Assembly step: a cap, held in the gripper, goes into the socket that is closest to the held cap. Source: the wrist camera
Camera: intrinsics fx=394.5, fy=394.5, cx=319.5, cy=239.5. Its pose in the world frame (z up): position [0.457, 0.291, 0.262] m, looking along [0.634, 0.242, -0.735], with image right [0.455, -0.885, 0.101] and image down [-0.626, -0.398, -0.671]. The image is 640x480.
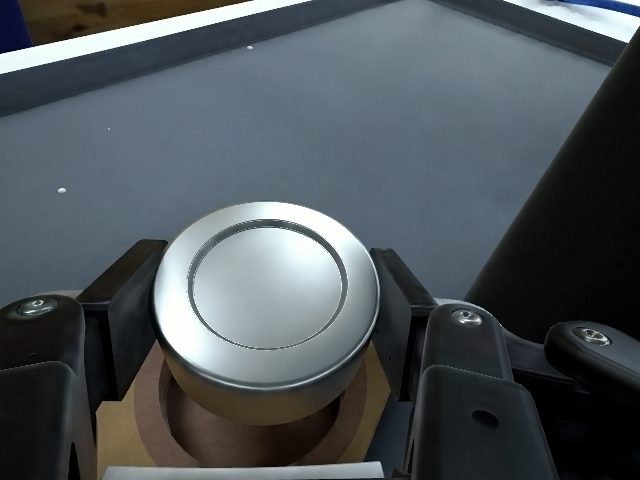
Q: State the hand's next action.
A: Move the cap 4.1 mm left and 4.3 mm closer to the camera. Then guide it straight in.
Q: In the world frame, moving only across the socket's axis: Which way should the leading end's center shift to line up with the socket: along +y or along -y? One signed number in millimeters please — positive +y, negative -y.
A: 1.1
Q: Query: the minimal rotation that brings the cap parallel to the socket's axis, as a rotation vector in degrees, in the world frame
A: [-1, 0, 0]
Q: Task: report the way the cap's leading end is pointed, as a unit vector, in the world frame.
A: [0.01, 0.01, -1.00]
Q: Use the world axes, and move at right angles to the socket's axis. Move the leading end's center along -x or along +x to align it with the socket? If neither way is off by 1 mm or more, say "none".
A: -x
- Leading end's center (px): (268, 321)
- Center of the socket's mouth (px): (255, 370)
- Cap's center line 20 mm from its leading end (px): (269, 280)
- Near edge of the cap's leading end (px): (271, 426)
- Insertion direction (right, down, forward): [-0.10, 0.67, 0.73]
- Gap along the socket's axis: 22.1 mm
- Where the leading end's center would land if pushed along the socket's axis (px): (268, 356)
